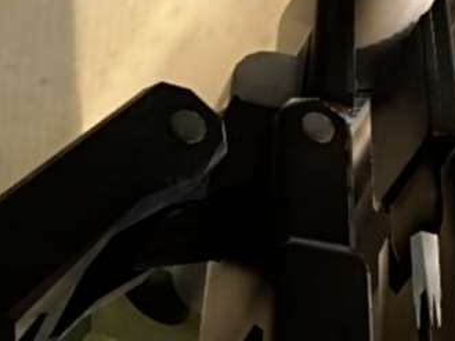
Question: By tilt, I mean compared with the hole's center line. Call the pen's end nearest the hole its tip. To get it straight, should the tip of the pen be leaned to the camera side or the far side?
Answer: Lean it 26° to the camera side.
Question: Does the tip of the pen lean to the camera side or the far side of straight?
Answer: It leans to the far side, by 26°.
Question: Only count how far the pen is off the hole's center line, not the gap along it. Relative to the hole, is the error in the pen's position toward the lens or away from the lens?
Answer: Away from the lens
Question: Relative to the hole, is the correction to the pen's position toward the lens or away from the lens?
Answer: Toward the lens
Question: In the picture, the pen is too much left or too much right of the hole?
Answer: Too much right
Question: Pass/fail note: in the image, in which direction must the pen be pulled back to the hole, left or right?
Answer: Left
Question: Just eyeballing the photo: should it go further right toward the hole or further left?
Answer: It should go further left.
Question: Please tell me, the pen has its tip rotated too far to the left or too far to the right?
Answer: Too far to the right.
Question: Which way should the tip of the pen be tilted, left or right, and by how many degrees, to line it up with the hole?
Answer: Left, 6 degrees
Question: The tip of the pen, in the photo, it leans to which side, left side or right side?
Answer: right
